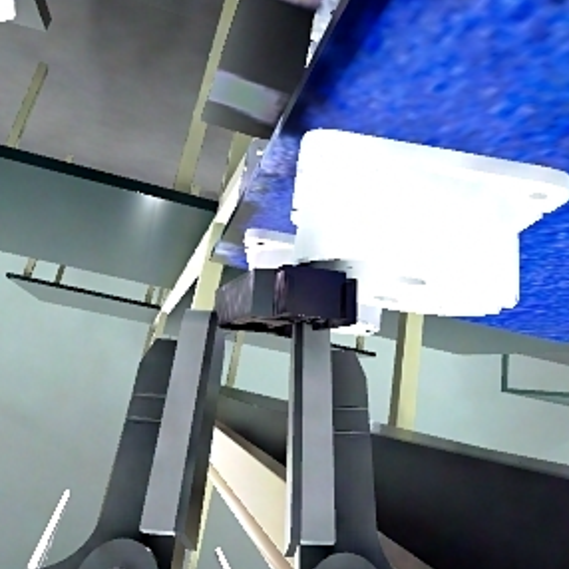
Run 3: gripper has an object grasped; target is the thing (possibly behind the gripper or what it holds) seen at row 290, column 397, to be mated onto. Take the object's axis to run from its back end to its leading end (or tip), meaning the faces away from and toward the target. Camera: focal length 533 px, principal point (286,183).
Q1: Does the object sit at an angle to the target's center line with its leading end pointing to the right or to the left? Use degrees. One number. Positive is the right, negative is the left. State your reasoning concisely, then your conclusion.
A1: Leading end at (282,283)
10 mm back along its center line: (279,341)
If it were straight, that would be at (271,340)
The difference has a component of 7.2 px to the right
At about 5.71 px/mm, that's 7.2 / 5.71 = 1.3 mm
Its back end leans asin(1.3 / 10) = 7° that way, so its leading end points to the left
=> -7
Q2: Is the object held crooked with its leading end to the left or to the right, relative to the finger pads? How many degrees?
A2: 0°
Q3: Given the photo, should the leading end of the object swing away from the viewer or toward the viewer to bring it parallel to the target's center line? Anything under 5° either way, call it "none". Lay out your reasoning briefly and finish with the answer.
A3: If it were straight, the object would be seen about 79° from end-on
It's seen about 80° from end-on
Its back end leans 80 - 79 = 1° away from the viewer, so its leading end points toward the viewer
=> none
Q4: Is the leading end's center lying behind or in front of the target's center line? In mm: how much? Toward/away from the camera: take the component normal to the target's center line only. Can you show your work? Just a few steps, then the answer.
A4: Leading end at (282,283), target at (397,290)
Gap along the axis ≈ 3.2 mm
Pushed straight on, it lands at (285,266)
Its miss has a component of 5.3 px toward the viewer
Scale that way ≈ 1.16 px/mm
Offset = 5.3 / 1.16 = 4.6 mm
=> in front, 4.6 mm
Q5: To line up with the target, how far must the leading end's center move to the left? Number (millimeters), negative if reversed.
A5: -20.9
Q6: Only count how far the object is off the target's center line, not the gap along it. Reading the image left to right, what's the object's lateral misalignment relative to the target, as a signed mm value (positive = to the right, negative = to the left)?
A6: -20.9 mm
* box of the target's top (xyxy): [289, 257, 519, 316]
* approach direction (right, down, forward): [0.18, -0.91, 0.36]
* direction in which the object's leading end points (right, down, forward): [0.05, -0.94, 0.35]
